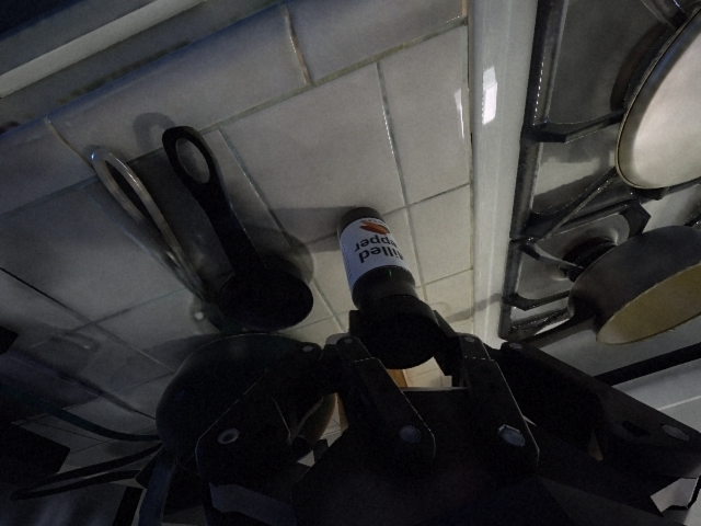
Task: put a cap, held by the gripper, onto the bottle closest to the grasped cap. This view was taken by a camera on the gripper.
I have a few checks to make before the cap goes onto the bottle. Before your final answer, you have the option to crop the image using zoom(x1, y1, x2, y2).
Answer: zoom(310, 240, 450, 380)
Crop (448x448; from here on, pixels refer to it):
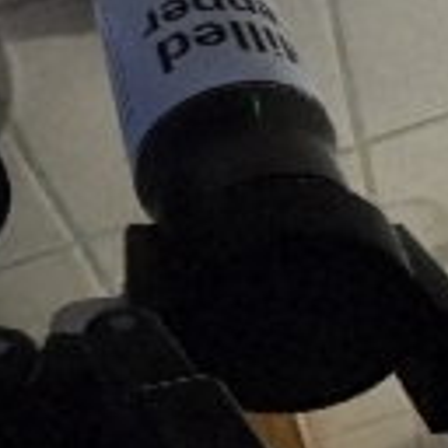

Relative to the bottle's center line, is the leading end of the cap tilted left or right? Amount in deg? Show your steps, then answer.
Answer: Leading end at (277, 273)
10 mm back along its center line: (287, 315)
If it were straight, that would be at (294, 320)
The difference has a component of 5.9 px left
At about 5.85 px/mm, that's 5.9 / 5.85 = 1.0 mm
Its back end leans asin(1.0 / 10) = 6° that way, so its leading end points right
Final answer: Right, 6 degrees

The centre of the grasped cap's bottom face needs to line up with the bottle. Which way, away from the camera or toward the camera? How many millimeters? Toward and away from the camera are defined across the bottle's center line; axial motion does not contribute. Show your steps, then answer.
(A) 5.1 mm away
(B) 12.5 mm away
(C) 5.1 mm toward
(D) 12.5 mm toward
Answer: Leading end at (277, 273), bottle at (264, 243)
Gap along the axis ≈ 10.7 mm
Pushed straight on, it lands at (261, 227)
Its miss has a component of 16.2 px toward the camera
Scale that way ≈ 3.15 px/mm
Offset = 16.2 / 3.15 = 5.1 mm
Final answer: A

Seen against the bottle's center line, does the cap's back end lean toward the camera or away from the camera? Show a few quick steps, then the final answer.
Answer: If it were straight, the cap would be seen about 56° from end-on
It's seen about 46° from end-on
Its back end leans 56 - 46 = 10° toward the camera, so its leading end points away from the camera
Final answer: Toward

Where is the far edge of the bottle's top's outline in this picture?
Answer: (283, 297)

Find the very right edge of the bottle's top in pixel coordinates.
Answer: (362, 210)

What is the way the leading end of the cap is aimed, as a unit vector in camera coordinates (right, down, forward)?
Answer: [-0.01, -0.52, 0.85]
